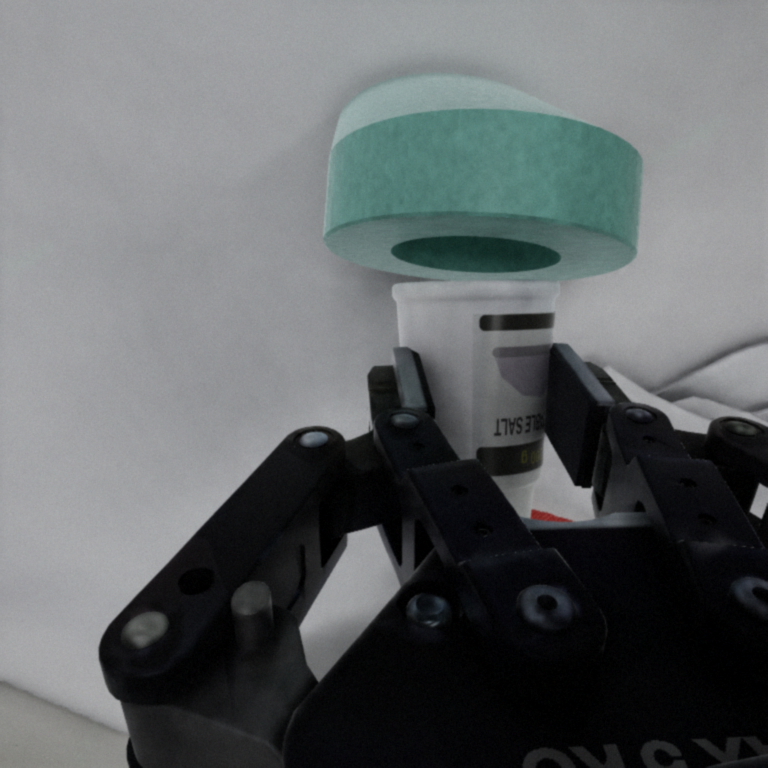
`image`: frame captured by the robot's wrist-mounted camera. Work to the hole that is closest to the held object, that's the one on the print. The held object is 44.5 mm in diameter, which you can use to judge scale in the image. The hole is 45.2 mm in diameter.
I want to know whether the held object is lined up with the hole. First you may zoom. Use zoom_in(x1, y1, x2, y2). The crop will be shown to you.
zoom_in(290, 170, 620, 500)
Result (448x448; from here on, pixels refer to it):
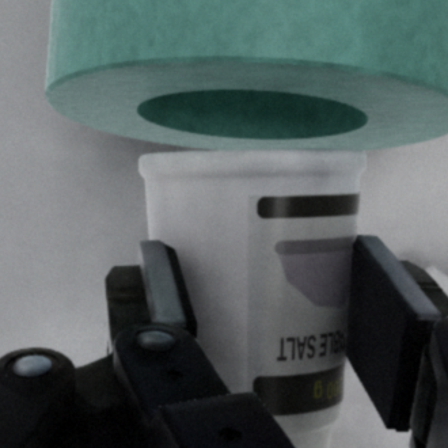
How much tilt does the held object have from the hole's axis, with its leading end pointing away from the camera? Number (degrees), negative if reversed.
-9
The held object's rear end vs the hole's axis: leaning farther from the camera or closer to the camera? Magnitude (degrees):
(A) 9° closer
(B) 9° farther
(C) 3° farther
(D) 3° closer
B
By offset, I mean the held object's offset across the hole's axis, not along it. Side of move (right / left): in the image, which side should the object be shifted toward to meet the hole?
Left
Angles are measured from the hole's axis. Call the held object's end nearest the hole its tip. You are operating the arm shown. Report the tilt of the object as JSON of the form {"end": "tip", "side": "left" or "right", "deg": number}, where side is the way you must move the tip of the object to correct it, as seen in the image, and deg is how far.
{"end": "tip", "side": "right", "deg": 3}
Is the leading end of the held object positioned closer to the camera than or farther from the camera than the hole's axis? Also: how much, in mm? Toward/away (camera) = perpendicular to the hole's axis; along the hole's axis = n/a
Farther, 0.2 mm
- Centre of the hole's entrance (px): (250, 117)
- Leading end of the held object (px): (250, 150)
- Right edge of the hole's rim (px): (367, 123)
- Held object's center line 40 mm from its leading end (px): (247, 348)
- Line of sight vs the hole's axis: 78°
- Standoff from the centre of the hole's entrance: 6.4 mm
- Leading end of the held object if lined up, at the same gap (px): (247, 150)
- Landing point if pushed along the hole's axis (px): (253, 118)
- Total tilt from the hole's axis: 10°
